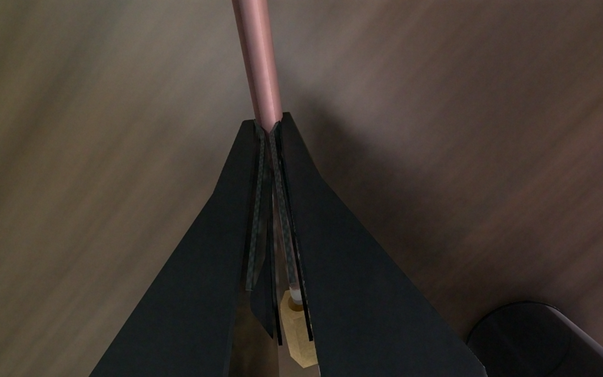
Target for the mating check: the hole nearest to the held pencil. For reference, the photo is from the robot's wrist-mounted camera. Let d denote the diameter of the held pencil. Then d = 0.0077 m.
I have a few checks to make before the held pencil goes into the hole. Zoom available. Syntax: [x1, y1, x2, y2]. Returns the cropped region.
[250, 230, 350, 330]
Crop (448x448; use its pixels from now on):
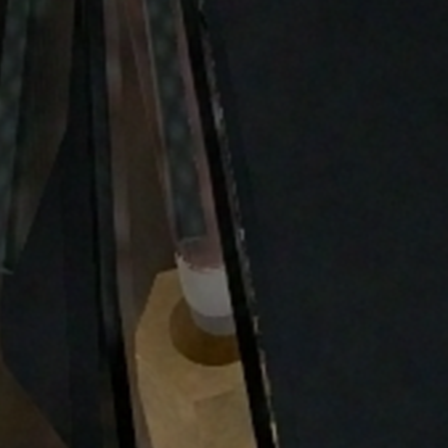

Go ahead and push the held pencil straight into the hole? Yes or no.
No. Swing the held pencil's rear end 9 degrees further from the camera, pivoting on its leading end. Then slide it straight in.
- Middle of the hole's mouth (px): (218, 322)
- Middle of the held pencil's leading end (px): (222, 309)
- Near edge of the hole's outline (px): (226, 365)
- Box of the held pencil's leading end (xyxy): [191, 280, 254, 339]
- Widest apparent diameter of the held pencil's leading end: 64 px
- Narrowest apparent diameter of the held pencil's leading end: 58 px
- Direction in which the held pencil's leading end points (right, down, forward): [0.08, 0.69, 0.72]
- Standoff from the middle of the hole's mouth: 2.5 mm
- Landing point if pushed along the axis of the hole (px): (225, 323)
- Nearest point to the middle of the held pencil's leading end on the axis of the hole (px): (215, 308)
